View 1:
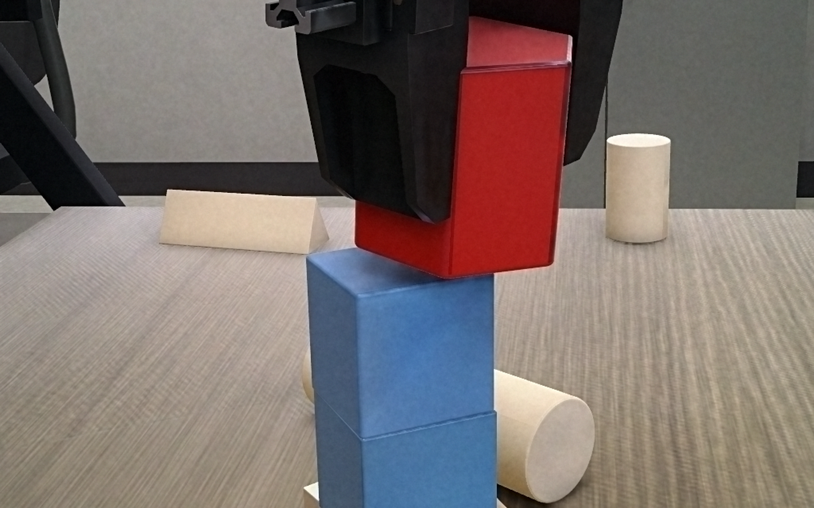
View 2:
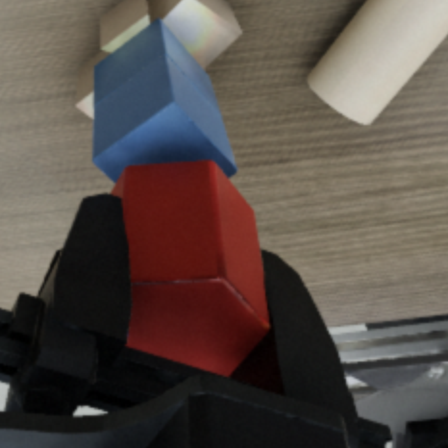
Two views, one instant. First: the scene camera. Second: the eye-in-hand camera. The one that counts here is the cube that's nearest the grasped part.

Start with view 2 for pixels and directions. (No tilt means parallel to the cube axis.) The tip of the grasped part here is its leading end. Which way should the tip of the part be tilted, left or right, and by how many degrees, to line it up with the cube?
Left, 6 degrees
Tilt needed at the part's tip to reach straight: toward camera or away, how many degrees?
Away, 5°
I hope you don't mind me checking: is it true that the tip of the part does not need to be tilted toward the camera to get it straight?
Yes
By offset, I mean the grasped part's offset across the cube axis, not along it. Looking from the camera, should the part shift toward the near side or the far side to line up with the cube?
Near side
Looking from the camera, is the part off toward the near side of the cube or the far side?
Far side
